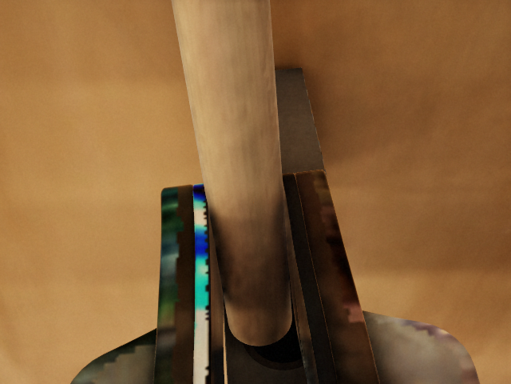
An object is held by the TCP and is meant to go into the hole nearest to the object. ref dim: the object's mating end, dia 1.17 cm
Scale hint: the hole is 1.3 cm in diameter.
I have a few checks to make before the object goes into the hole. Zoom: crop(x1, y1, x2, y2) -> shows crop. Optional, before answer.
crop(130, 94, 420, 384)
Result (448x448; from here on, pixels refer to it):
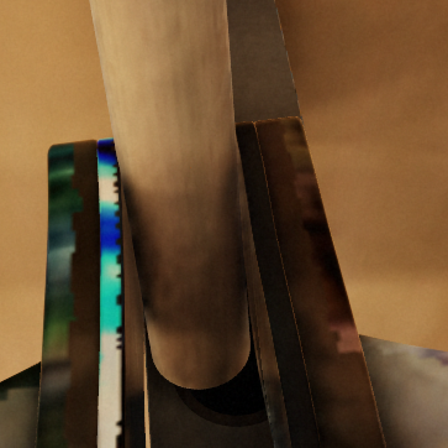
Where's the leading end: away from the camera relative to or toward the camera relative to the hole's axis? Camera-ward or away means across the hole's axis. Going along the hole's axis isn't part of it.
Away
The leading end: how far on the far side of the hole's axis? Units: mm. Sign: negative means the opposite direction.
+1.5
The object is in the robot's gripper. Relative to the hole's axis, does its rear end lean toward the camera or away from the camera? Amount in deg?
Away, 9 degrees
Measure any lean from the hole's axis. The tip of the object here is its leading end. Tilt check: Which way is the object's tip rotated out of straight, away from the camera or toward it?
The tip is rotated 9° toward the camera.
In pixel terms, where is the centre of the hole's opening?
(237, 363)
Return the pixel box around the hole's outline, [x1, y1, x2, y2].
[182, 315, 292, 415]
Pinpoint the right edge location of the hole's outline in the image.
(292, 357)
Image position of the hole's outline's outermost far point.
(231, 315)
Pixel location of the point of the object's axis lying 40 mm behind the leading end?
(166, 66)
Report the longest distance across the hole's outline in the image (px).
110 px
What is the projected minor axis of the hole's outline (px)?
100 px
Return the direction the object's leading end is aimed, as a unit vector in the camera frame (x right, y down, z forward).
[0.08, 0.78, 0.62]
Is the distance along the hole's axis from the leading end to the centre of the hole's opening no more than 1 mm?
Yes
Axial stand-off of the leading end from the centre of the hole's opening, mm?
0.9 mm
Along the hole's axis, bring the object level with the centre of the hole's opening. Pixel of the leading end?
(201, 355)
